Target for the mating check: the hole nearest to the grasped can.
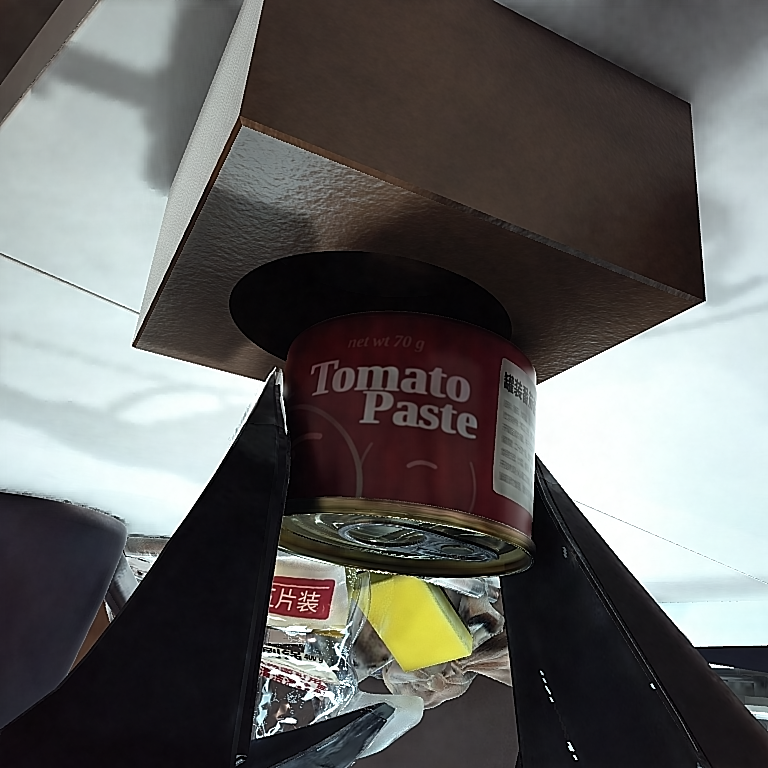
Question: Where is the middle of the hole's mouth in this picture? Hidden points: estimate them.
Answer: (370, 328)
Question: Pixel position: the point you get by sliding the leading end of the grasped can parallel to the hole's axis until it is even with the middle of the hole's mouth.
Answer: (412, 351)
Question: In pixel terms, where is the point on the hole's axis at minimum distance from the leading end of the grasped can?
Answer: (368, 346)
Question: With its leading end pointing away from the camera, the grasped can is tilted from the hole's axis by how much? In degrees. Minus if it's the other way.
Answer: 0.8
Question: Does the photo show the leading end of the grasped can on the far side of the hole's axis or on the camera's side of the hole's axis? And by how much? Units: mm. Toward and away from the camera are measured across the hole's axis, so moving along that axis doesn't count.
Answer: Far side, 9.2 mm
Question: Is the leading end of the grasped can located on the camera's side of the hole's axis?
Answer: No
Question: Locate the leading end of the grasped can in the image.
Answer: (411, 369)
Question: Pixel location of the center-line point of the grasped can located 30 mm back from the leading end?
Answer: (396, 507)
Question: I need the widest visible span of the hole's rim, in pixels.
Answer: 284 px
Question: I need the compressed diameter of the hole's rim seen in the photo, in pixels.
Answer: 129 px
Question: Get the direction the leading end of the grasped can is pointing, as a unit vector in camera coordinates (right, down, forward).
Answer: [0.11, -0.91, 0.40]
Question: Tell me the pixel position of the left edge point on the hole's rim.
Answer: (230, 314)
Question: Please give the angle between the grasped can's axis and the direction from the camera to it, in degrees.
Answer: 65.3 degrees
